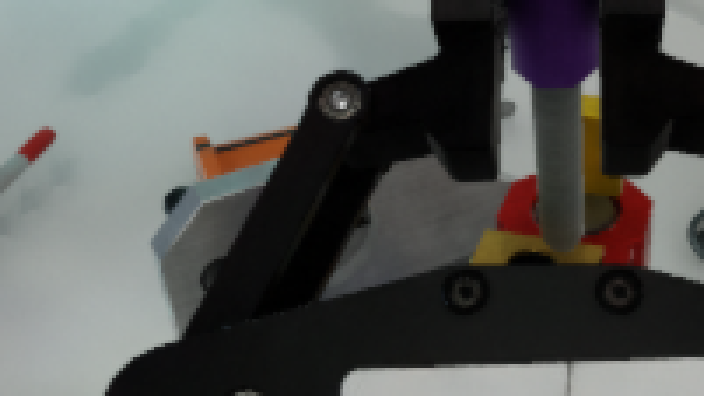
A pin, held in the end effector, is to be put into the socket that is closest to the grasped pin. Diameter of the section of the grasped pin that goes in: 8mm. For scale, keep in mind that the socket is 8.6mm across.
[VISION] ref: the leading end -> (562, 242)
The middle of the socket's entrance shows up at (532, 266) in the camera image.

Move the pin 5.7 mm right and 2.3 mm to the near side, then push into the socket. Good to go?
No. That move goes the wrong way. Swing the pin's top 20.2° to the far side, pivoting on its leading end. Move the pin 5.7 mm left and 2.3 mm to the near side. Then slide it straight in.
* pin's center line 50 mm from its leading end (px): (555, 66)
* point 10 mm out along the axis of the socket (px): (532, 223)
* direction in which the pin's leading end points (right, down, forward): [0.02, 0.62, 0.79]
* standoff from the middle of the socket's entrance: 3.7 mm
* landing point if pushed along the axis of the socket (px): (562, 258)
